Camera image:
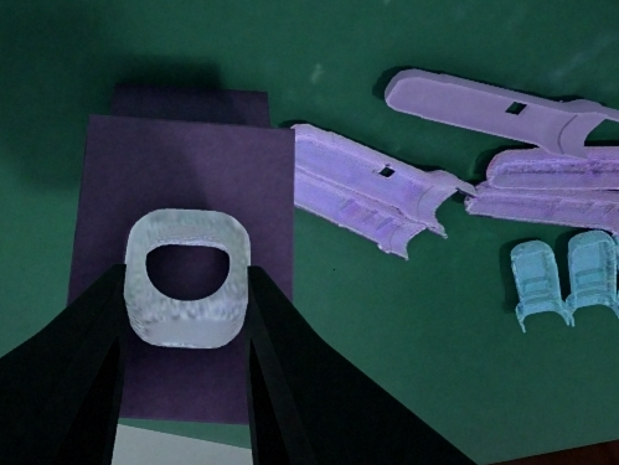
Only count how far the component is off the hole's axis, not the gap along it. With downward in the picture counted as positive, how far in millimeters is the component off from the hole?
+6.7 mm
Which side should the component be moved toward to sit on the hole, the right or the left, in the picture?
left
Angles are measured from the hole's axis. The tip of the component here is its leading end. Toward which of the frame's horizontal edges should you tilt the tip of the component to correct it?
Toward the top edge
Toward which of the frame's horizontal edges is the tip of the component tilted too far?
Toward the bottom edge
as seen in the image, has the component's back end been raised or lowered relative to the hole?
it's been raised.
